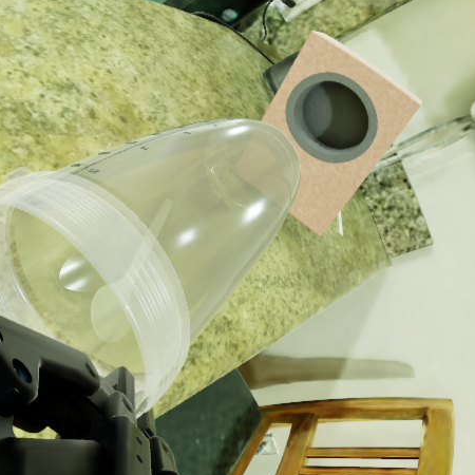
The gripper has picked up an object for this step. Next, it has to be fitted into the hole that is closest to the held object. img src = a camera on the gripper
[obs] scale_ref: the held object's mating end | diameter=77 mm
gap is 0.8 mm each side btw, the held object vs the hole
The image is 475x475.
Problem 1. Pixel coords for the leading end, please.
(255, 165)
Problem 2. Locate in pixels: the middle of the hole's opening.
(330, 118)
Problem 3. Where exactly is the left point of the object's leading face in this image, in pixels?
(212, 154)
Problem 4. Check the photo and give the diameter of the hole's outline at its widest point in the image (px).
78 px
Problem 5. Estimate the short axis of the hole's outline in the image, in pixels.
69 px
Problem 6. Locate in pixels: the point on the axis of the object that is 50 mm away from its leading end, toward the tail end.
(220, 189)
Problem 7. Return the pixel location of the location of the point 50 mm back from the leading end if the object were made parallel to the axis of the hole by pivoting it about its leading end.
(222, 186)
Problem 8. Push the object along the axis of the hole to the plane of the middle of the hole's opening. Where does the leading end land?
(323, 124)
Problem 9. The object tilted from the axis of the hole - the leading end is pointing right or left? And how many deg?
right, 1°
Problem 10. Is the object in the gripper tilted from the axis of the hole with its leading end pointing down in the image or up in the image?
up
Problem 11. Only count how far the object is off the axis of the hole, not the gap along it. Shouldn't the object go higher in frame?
Yes
